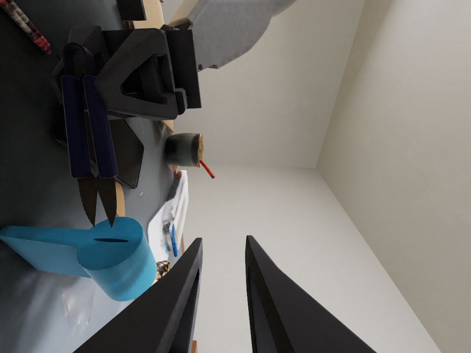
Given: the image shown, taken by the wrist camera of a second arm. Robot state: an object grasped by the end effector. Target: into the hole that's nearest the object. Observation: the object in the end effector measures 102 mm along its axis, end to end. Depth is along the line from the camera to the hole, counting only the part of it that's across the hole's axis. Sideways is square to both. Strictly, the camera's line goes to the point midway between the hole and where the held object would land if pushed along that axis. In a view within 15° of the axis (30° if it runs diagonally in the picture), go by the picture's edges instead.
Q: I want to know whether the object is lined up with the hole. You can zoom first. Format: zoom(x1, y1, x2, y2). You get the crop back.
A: zoom(0, 50, 220, 270)
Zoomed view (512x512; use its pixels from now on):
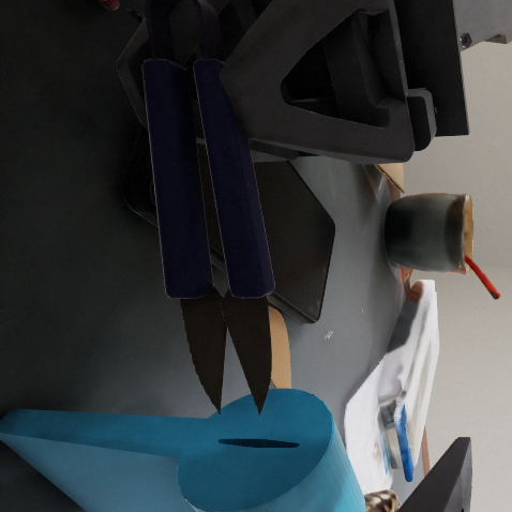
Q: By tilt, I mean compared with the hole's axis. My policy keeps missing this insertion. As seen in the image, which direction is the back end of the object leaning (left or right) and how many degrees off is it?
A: Right, 18 degrees
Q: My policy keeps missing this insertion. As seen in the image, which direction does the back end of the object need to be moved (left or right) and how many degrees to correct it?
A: Left, 18 degrees
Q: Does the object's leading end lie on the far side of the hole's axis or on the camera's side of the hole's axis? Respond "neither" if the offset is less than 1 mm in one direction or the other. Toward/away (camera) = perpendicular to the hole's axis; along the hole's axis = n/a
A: neither
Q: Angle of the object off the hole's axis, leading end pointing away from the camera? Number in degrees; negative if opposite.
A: -24
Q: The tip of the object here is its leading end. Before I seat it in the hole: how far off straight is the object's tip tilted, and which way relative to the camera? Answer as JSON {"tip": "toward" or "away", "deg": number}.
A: {"tip": "toward", "deg": 24}
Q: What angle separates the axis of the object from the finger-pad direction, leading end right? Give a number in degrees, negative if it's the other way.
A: -2
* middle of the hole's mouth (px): (258, 443)
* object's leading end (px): (239, 415)
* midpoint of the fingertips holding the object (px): (185, 101)
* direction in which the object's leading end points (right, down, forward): [0.01, 0.98, 0.20]
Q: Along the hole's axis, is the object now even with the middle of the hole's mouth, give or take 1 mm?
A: no
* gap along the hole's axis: 14 mm
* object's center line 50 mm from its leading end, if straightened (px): (149, 264)
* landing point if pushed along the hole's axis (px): (257, 445)
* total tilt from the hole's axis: 30°
